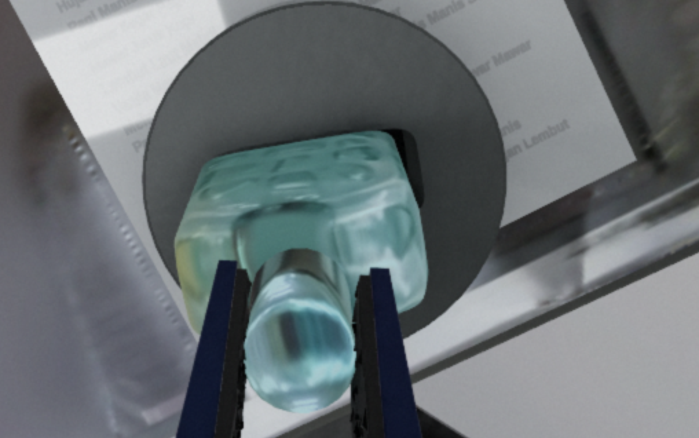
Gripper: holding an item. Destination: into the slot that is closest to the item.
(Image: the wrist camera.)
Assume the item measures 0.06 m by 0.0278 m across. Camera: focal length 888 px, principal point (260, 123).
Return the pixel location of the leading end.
(301, 184)
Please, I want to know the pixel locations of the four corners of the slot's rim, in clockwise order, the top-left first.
(218, 156), (413, 123), (427, 213), (235, 244)
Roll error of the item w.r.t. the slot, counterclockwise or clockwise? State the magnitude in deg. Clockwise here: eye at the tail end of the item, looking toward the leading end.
0°
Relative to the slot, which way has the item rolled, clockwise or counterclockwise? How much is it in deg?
0°
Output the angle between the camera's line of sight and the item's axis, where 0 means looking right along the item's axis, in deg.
18°
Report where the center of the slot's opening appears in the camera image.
(323, 185)
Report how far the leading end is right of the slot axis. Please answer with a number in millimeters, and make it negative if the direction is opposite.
-7
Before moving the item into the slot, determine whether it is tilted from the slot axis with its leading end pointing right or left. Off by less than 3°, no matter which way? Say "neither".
neither
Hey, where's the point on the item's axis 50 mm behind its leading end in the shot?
(301, 246)
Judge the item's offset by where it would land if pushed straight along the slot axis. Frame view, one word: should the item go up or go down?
down
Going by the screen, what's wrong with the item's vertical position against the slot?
It's high
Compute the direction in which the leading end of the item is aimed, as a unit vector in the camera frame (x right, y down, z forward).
[0.05, -0.25, 0.97]
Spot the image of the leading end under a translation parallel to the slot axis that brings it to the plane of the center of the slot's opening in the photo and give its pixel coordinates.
(301, 182)
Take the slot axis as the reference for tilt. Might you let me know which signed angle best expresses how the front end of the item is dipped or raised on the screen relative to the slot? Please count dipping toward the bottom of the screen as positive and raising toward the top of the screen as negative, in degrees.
-5°
